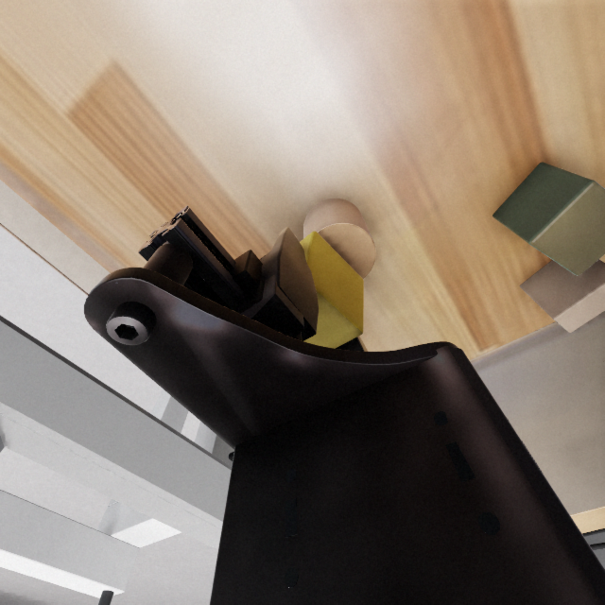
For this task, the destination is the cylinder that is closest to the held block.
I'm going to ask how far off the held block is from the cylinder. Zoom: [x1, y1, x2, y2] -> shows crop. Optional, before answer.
[170, 170, 410, 410]
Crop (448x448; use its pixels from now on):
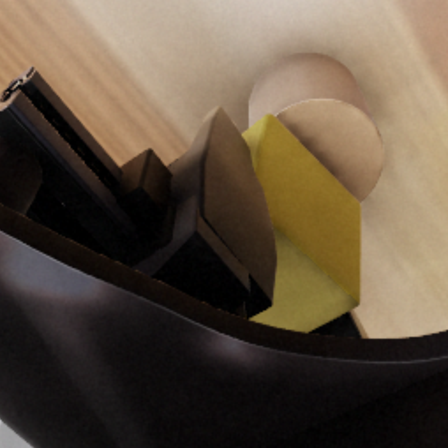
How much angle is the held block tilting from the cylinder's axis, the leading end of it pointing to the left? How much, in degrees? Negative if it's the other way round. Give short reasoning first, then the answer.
Leading end at (263, 197)
10 mm back along its center line: (257, 228)
If it were straight, that would be at (265, 223)
The difference has a component of 8.7 px to the left
At about 5.22 px/mm, that's 8.7 / 5.22 = 1.7 mm
Its back end leans asin(1.7 / 10) = 10° that way, so its leading end points to the right
=> -10
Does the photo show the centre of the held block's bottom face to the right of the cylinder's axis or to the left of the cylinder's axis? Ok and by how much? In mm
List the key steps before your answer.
Leading end at (263, 197), cylinder at (317, 163)
Gap along the axis ≈ 5.8 mm
Pushed straight on, it lands at (263, 184)
Its miss has a component of 56.7 px to the left
Scale that way ≈ 4.79 px/mm
Offset = 56.7 / 4.79 = 11.8 mm
=> left, 11.8 mm
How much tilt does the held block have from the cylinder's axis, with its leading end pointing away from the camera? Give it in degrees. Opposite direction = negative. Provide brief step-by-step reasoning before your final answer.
Leading end at (263, 197)
10 mm back along its center line: (257, 228)
If it were straight, that would be at (265, 223)
The difference has a component of 3.3 px further from the camera
At about 4.42 px/mm, that's 3.3 / 4.42 = 0.7 mm
Its back end leans asin(0.7 / 10) = 4° that way, so its leading end points nearer to the camera
=> -4
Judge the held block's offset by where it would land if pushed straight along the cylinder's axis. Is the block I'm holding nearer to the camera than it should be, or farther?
It's farther than it should be.
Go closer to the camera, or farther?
Closer.
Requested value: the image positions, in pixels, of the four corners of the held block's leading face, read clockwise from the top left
(167, 191), (270, 108), (363, 204), (258, 270)
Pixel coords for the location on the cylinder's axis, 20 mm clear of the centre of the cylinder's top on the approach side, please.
(328, 214)
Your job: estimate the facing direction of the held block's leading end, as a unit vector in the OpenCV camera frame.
[0.14, -0.64, 0.75]
